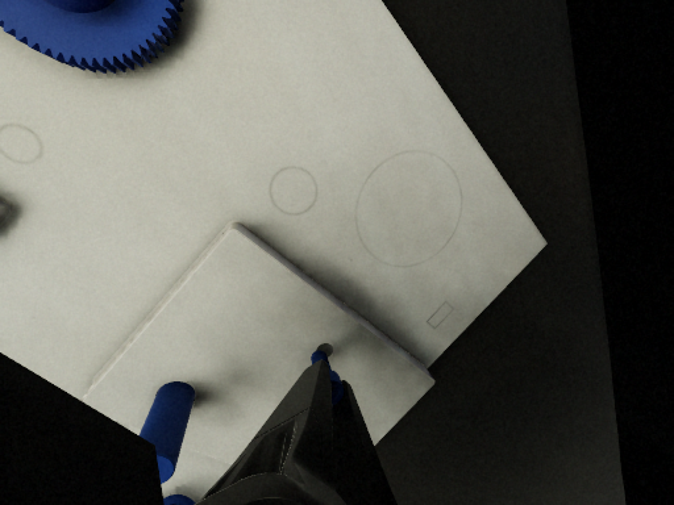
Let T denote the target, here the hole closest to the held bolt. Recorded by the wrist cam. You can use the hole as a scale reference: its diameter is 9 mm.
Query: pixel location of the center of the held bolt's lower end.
(318, 356)
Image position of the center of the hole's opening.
(324, 350)
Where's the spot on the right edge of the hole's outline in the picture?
(333, 347)
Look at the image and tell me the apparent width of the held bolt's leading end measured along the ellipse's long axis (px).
16
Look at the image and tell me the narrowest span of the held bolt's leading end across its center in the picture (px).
14
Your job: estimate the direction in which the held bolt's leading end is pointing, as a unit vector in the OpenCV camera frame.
[-0.22, -0.20, 0.95]
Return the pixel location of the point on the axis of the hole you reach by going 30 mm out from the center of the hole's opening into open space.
(339, 394)
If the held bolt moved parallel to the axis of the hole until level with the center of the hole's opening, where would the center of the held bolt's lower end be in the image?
(317, 354)
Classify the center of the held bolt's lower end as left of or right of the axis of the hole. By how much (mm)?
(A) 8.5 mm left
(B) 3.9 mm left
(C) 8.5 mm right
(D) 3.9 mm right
B
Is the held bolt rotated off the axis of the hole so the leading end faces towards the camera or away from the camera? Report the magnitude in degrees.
Unclear from this view: probably between 12.0° towards and 19.0° away. A closer look or another angle would help.
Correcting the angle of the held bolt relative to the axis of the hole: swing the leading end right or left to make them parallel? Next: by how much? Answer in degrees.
Unclear from this view: probably between 13.0° left and 18.0° right. I'd look again from closer, or from another side.
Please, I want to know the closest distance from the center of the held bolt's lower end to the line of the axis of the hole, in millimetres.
3.9
